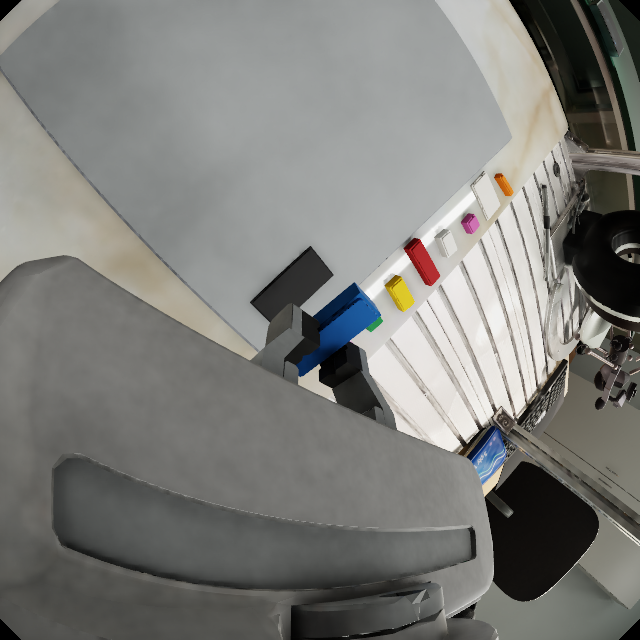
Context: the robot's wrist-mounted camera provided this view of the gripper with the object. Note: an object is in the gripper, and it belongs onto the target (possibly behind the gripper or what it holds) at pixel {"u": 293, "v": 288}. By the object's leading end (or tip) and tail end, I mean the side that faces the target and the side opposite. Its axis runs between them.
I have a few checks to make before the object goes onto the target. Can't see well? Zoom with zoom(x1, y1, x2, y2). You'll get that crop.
zoom(160, 100, 450, 390)
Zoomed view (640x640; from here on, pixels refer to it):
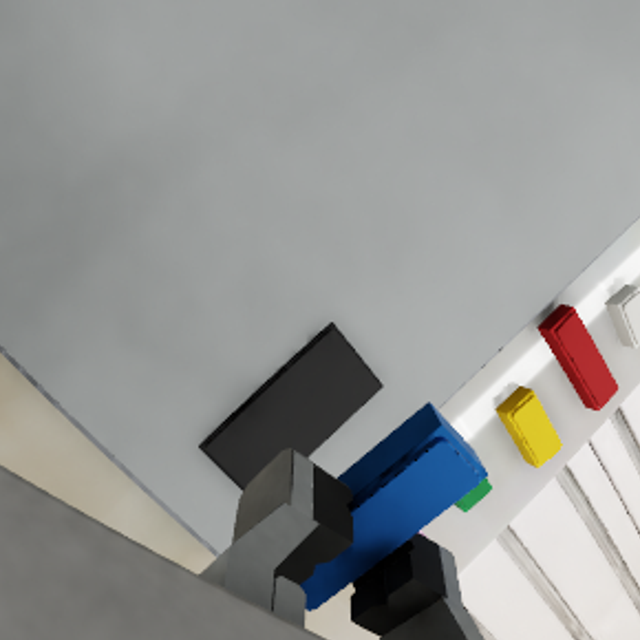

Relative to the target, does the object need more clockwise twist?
Yes.

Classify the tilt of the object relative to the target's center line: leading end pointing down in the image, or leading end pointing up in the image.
up

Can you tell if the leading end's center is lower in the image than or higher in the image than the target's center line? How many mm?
higher, 7.8 mm

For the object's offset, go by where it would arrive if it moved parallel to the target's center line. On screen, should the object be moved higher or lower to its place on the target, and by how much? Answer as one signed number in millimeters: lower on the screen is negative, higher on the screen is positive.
-7.8 mm

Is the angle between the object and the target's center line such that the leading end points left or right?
right

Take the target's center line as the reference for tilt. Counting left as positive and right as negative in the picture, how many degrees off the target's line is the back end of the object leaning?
12°

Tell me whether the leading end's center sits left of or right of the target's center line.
left

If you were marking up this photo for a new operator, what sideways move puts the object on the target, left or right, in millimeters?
Right, 15.5 mm

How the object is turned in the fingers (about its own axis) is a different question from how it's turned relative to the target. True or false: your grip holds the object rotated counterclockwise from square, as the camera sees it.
False

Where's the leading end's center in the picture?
(362, 499)

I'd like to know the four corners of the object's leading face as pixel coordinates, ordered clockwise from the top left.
(254, 546), (429, 401), (474, 450), (305, 583)

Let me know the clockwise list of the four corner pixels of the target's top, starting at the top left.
(202, 448), (334, 325), (383, 387), (259, 504)

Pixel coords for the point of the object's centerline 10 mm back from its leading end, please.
(371, 528)

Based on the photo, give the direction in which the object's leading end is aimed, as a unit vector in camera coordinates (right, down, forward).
[-0.15, -0.55, 0.82]

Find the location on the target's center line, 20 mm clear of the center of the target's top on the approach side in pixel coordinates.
(313, 430)

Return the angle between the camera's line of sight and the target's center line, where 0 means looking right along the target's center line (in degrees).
22 degrees

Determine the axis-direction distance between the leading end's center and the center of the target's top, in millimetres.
99.8 mm

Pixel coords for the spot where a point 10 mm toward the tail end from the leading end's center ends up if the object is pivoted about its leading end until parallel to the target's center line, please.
(382, 516)

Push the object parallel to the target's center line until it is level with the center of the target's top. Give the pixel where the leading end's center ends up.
(252, 399)
